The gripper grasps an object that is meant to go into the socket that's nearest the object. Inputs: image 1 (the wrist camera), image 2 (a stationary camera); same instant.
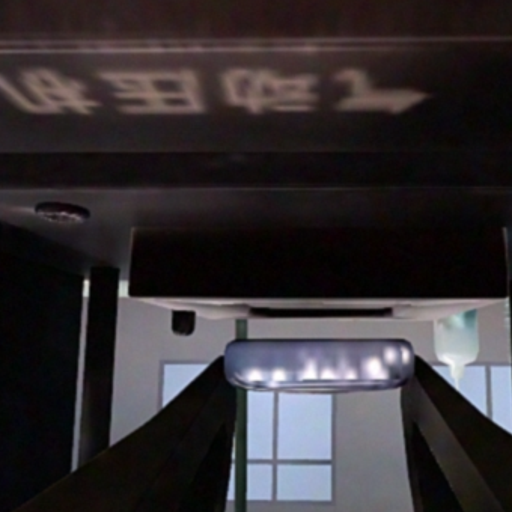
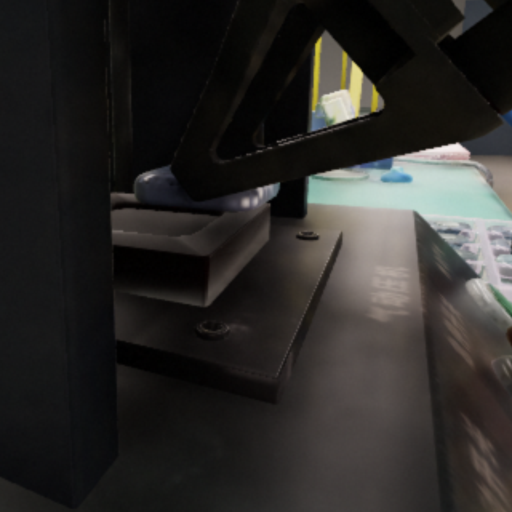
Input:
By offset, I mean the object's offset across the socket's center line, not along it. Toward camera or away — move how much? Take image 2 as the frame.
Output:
8.9 mm away from the camera.
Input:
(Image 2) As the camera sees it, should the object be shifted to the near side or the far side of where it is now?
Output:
the far side
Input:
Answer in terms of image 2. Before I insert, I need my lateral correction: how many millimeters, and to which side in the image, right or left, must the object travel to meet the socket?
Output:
21.9 mm, left
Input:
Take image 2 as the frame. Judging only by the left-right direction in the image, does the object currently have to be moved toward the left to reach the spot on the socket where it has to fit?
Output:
Yes
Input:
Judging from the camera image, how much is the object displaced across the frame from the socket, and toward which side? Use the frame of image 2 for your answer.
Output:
21.9 mm toward the right
